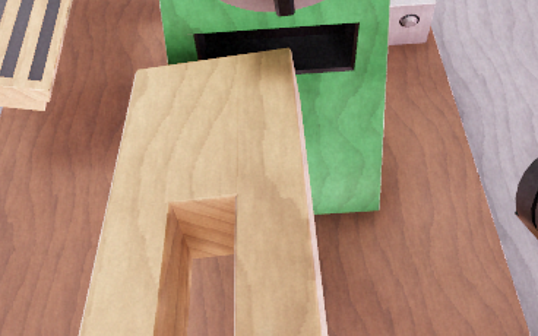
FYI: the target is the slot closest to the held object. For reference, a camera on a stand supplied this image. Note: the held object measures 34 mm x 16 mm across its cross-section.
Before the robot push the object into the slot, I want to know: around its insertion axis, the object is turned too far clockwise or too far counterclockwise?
Too far counterclockwise

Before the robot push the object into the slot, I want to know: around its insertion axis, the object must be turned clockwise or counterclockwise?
Clockwise

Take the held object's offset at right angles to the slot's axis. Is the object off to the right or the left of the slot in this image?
The left

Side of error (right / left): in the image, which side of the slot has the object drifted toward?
Left

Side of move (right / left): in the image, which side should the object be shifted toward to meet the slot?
Right

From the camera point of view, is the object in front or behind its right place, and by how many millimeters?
Behind, 1.8 mm

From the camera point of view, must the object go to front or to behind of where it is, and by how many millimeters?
To front, 1.8 mm

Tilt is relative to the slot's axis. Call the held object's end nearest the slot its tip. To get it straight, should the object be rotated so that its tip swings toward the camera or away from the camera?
Toward the camera
